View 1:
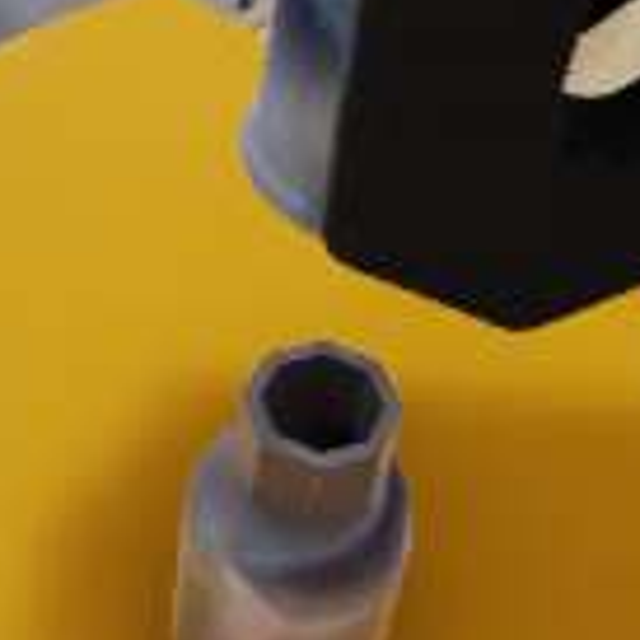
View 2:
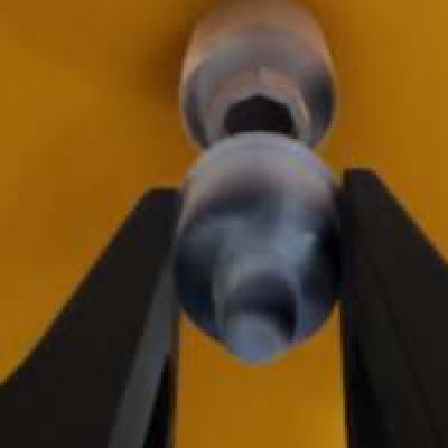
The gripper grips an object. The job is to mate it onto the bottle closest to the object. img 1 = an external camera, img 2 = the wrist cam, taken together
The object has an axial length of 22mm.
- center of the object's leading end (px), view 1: (369, 164)
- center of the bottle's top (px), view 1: (322, 401)
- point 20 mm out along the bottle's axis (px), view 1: (357, 211)
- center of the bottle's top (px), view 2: (258, 133)
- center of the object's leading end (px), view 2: (261, 210)
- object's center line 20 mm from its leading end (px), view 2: (258, 321)
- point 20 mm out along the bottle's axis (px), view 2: (257, 193)
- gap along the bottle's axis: 23.7 mm
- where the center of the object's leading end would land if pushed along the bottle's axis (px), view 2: (262, 136)
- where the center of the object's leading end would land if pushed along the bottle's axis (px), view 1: (327, 397)
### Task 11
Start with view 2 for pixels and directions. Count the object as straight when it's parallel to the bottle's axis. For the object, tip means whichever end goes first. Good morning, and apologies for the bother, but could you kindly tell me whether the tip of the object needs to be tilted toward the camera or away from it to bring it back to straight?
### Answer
Away
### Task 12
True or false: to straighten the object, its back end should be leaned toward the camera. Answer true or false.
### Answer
true
